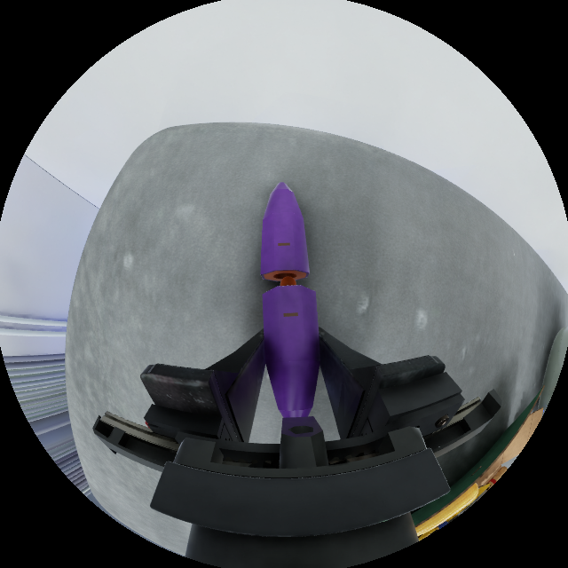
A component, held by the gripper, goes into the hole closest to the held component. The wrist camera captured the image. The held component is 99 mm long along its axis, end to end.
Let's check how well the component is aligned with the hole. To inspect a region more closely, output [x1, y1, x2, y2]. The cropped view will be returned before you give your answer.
[230, 240, 330, 340]
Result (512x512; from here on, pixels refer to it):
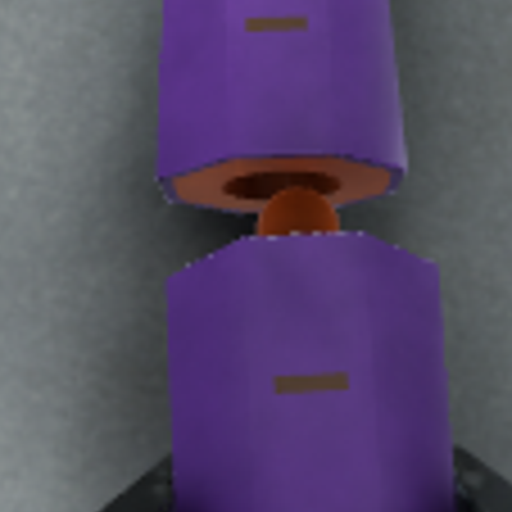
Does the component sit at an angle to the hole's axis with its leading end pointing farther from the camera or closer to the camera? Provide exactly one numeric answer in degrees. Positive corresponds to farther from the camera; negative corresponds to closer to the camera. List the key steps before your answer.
If it were straight, the component would be seen about 77° from end-on
It's seen about 60° from end-on
Its back end leans 77 - 60 = 17° closer to the camera, so its leading end points farther from the camera
=> 17
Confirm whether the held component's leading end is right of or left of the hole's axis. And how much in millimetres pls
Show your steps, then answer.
Leading end at (296, 193), hole at (282, 185)
Gap along the axis ≈ 2.2 mm
Pushed straight in, it lands at (295, 177)
Its miss has a component of 13.4 px right
Scale that way ≈ 7.18 px/mm
Offset = 13.4 / 7.18 = 1.9 mm
=> 1.9 mm right
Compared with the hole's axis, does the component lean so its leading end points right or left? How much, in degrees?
1° left
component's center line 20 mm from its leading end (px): (304, 329)
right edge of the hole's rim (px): (341, 183)
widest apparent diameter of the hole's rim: 117 px
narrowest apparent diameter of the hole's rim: 27 px
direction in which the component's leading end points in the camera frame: [-0.04, -0.88, 0.47]
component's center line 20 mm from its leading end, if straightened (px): (301, 339)
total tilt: 17°
